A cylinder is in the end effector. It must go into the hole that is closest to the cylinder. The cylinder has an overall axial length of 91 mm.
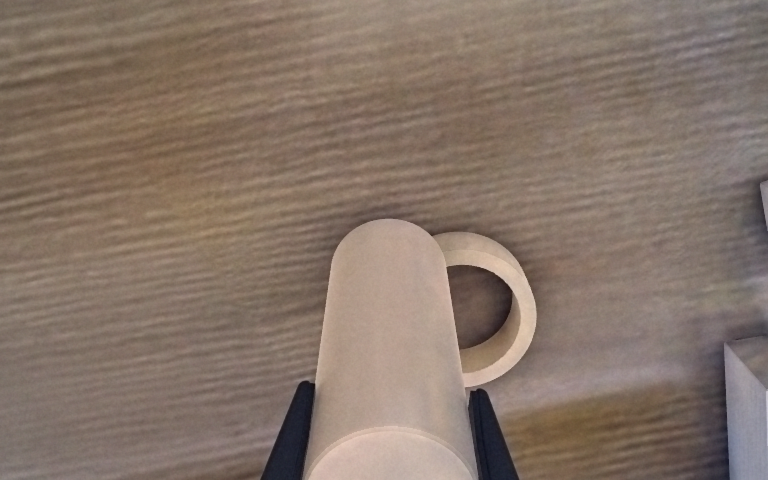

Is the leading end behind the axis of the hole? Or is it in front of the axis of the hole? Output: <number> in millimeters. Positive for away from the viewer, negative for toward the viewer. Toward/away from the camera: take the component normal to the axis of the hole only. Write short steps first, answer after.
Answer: Leading end at (388, 272), hole at (460, 320)
Gap along the axis ≈ 3.3 mm
Pushed straight in, it lands at (388, 267)
Its miss has a component of 61.6 px toward the viewer
Scale that way ≈ 3.41 px/mm
Offset = 61.6 / 3.41 = 18.1 mm
=> -18.1
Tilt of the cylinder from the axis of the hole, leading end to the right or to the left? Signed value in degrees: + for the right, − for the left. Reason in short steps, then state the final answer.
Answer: Leading end at (388, 272)
50 mm back along its center line: (389, 372)
If it were straight, that would be at (391, 360)
The difference has a component of 3.1 px to the left
At about 4.76 px/mm, that's 3.1 / 4.76 = 0.7 mm
Its tail end leans asin(0.7 / 50) = 1° that way, so its leading end points to the right
=> 1
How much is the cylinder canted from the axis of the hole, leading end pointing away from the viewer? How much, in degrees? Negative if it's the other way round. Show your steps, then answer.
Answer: Leading end at (388, 272)
50 mm back along its center line: (389, 372)
If it were straight, that would be at (391, 360)
The difference has a component of 12.4 px away from the viewer
At about 4.27 px/mm, that's 12.4 / 4.27 = 2.9 mm
Its tail end leans asin(2.9 / 50) = 3° that way, so its leading end points toward the viewer
=> -3
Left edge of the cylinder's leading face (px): (331, 279)
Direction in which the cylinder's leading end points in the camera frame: [0.00, -0.39, 0.92]
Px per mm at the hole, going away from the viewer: 3.3
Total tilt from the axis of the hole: 3 deg
